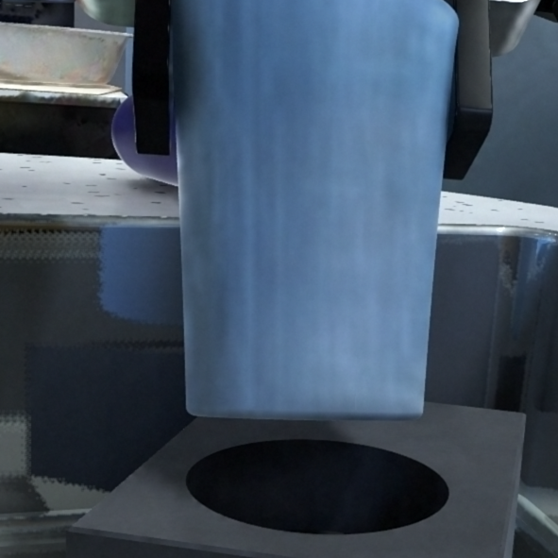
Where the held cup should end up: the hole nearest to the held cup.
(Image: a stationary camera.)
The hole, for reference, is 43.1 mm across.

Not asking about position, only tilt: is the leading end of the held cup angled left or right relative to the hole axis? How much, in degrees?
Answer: Right, 2 deg
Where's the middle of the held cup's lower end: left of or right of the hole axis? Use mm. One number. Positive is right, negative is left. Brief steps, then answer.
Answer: Leading end at [305, 417], hole at [318, 481]
Gap along the axis ≈ 10.1 mm
Pushed straight in, it lands at [301, 475]
Its miss has a component of 17.0 px left
Scale that way ≈ 6.05 px/mm
Offset = 17.0 / 6.05 = 2.8 mm
Answer: -2.8
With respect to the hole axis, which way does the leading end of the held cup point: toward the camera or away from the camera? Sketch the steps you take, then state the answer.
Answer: If it were straight, the held cup would be seen about 72° from end-on
It's seen about 89° from end-on
Its tail end leans 89 - 72 = 17° away from the camera, so its leading end points toward the camera
Answer: Toward
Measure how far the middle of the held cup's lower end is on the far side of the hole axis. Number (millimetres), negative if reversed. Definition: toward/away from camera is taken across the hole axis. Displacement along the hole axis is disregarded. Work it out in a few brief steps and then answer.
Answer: Leading end at [305, 417], hole at [318, 481]
Gap along the axis ≈ 10.1 mm
Pushed straight in, it lands at [301, 475]
Its miss has a component of 5.7 px away from the camera
Scale that way ≈ 2.16 px/mm
Offset = 5.7 / 2.16 = 2.6 mm
Answer: 2.6
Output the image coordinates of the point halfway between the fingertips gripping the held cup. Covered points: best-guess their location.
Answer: [307, 163]
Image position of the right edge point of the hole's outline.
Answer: [448, 488]
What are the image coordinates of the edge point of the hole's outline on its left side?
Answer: [186, 474]
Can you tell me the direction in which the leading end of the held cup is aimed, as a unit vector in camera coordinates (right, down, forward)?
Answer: [-0.02, 1.00, -0.07]
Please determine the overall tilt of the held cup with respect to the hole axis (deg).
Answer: 17 deg
